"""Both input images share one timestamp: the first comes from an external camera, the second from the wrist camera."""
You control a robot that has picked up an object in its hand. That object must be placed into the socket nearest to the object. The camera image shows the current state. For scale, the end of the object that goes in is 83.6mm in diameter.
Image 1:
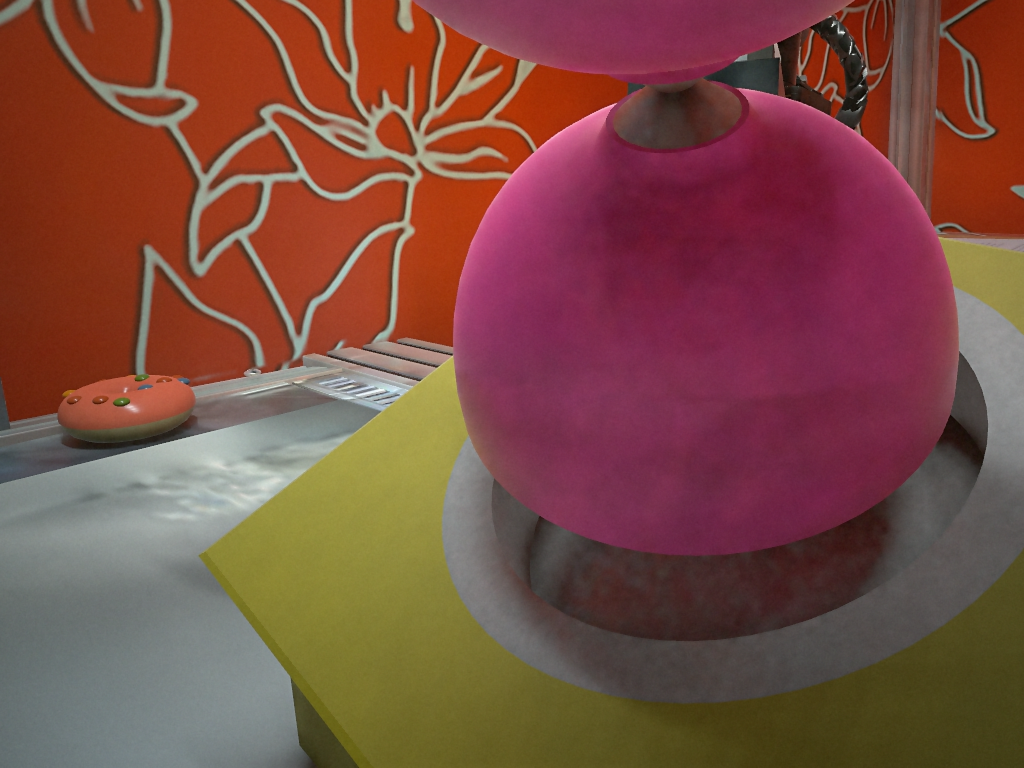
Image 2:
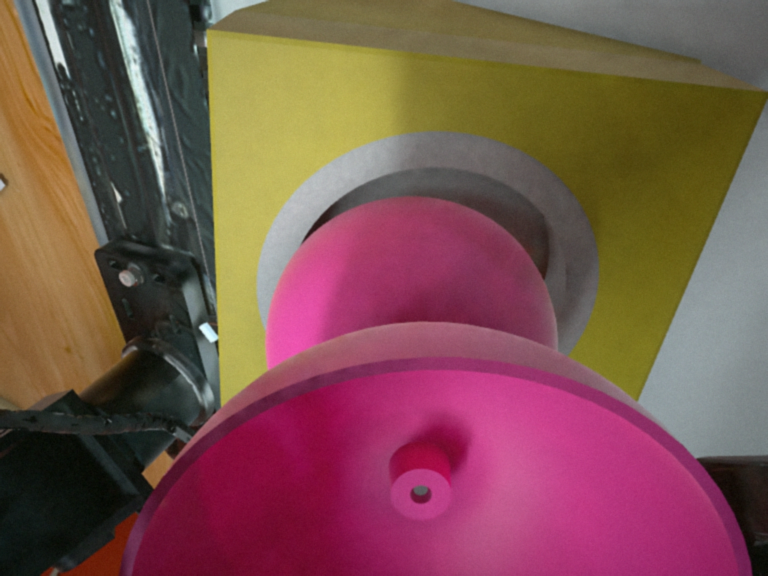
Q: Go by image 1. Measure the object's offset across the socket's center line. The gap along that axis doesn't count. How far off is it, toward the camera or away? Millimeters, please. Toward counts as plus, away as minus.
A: -8.5 mm
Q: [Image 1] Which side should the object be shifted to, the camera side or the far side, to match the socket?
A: The camera side, 8.5 mm.
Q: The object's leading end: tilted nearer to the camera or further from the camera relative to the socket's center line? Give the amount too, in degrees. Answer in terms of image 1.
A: further, 8 deg
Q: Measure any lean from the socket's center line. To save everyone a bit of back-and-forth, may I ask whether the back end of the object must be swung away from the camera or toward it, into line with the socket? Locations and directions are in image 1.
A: Away
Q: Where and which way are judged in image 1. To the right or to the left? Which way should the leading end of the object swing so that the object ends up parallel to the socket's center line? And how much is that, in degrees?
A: right, 10 deg
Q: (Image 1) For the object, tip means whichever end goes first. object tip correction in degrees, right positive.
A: 10
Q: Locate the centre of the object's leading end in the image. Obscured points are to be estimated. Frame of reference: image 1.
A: (694, 356)
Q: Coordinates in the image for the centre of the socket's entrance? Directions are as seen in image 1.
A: (716, 435)
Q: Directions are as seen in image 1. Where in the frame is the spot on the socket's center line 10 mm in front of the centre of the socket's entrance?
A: (702, 392)
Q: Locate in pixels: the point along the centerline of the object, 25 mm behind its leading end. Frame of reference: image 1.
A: (685, 242)
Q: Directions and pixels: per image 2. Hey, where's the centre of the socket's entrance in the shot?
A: (427, 299)
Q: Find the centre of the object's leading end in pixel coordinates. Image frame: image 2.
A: (409, 336)
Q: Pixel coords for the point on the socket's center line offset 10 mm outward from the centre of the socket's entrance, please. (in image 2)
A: (430, 317)
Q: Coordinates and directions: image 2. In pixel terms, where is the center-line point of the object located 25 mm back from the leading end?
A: (412, 374)
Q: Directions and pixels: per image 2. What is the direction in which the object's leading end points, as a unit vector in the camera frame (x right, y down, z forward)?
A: [0.01, -0.31, 0.95]
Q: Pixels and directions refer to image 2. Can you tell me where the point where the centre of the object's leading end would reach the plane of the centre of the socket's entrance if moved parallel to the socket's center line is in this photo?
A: (407, 315)
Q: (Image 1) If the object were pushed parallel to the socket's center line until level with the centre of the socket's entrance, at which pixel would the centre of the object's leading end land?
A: (710, 404)
